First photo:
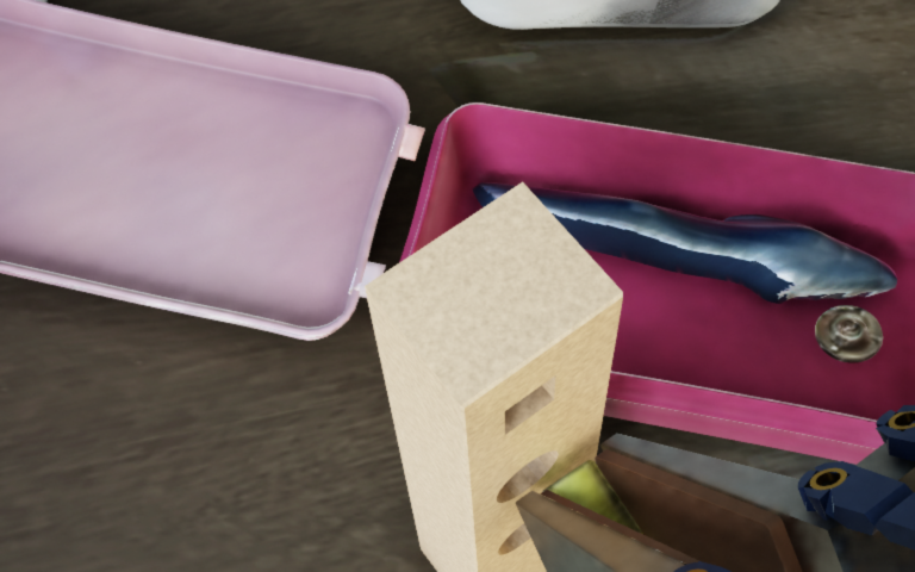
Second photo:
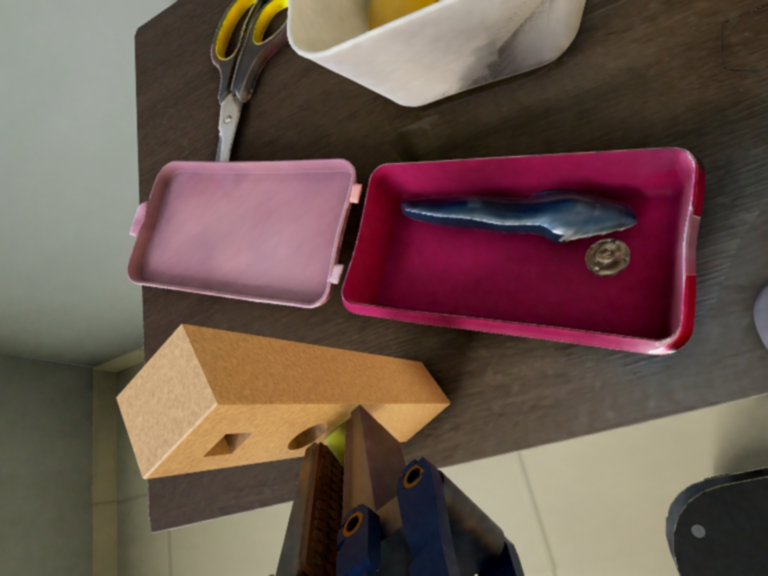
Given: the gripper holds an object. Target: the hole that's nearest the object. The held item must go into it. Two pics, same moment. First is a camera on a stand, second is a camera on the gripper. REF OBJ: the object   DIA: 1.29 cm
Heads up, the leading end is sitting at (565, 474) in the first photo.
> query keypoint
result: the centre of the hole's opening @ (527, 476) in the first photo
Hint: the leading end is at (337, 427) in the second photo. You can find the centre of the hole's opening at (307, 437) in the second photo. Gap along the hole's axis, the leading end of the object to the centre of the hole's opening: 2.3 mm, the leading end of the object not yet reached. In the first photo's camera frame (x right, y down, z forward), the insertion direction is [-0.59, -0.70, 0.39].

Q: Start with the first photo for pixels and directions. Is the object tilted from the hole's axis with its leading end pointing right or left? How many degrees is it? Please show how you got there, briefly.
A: Leading end at (565, 474)
10 mm back along its center line: (593, 516)
If it were straight, that would be at (597, 513)
The difference has a component of 4.8 px left
At about 5.03 px/mm, that's 4.8 / 5.03 = 1.0 mm
Its back end leans asin(1.0 / 10) = 6° that way, so its leading end points right
Answer: 6° right

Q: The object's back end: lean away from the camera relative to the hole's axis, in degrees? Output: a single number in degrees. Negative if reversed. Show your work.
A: Leading end at (565, 474)
10 mm back along its center line: (593, 516)
If it were straight, that would be at (597, 513)
The difference has a component of 2.6 px farther from the camera
At about 1.03 px/mm, that's 2.6 / 1.03 = 2.5 mm
Its back end leans asin(2.5 / 10) = 14° that way, so its leading end points closer to the camera
Answer: 14

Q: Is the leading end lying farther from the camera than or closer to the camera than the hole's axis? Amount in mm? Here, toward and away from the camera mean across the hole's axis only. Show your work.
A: The first photo: leading end at (565, 474), hole at (527, 476)
The second photo: leading end at (337, 427), hole at (307, 437)
Let g be the gap along the axis, d the offset away from the first photo's camera, and s the offset to the right in the first photo
s ≈ 6.1 mm
In the first photo it looks 4.4 mm out along the axis: 0.97 g + 0.25 d = 4.4
In the second photo it looks 10.7 mm across the axis (right is positive): 0.74 d + 0.68 s = 10.7
Solving: g = 2.3 mm, d = 8.9 mm
Answer: 8.9 mm farther
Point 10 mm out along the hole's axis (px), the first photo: (559, 516)
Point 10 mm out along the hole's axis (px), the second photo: (320, 461)
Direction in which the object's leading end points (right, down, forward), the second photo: [-0.61, -0.76, 0.22]
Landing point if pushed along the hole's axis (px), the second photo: (334, 422)
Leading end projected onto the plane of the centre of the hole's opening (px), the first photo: (558, 466)

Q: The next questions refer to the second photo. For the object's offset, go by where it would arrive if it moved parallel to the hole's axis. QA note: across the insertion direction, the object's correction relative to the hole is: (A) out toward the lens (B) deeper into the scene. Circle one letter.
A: A

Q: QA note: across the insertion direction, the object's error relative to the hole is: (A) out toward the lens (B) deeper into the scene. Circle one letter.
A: B

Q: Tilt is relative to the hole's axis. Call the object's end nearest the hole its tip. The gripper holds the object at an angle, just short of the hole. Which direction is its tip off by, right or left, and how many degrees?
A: Left, 6 degrees
